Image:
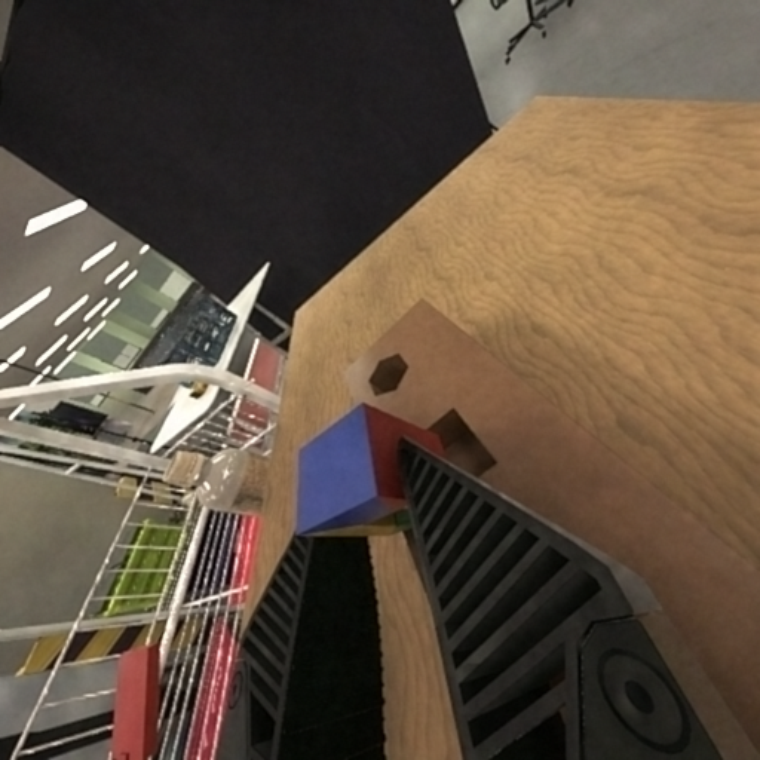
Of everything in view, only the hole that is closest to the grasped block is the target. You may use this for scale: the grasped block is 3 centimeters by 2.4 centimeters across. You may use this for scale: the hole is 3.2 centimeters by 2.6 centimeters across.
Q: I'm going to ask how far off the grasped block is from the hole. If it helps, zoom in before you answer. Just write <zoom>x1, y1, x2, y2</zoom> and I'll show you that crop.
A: <zoom>280, 360, 610, 690</zoom>
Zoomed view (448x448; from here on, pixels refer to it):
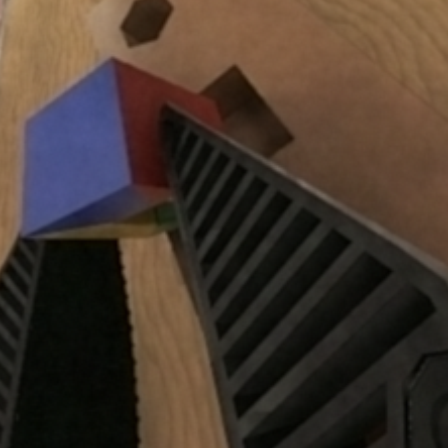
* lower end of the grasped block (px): (181, 169)
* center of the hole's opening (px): (214, 134)
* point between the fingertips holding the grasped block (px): (129, 120)
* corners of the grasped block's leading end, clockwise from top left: (132, 146), (214, 100), (249, 200), (147, 238)
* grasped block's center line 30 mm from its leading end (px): (90, 150)
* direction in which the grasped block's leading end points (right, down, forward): [0.69, 0.38, 0.62]
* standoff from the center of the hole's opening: 0.47 cm
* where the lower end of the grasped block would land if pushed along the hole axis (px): (191, 172)
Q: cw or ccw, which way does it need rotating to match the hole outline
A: ccw
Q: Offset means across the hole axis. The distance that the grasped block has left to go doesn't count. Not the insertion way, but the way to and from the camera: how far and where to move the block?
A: 2.0 mm closer to the camera
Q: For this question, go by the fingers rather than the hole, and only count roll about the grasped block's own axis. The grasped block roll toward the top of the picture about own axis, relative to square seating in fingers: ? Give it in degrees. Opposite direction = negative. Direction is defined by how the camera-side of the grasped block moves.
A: -1
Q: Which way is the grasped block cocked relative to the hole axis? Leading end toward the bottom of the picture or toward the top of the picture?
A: up
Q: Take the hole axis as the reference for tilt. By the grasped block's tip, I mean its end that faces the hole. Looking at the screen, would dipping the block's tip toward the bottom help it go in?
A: Yes
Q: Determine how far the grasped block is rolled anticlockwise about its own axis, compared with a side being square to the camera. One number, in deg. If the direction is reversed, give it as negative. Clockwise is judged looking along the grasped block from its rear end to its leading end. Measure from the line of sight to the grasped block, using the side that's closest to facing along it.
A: 28
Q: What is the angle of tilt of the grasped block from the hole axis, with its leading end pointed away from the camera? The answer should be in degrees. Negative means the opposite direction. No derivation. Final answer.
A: -3
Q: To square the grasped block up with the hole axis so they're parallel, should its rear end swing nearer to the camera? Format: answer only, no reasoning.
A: yes
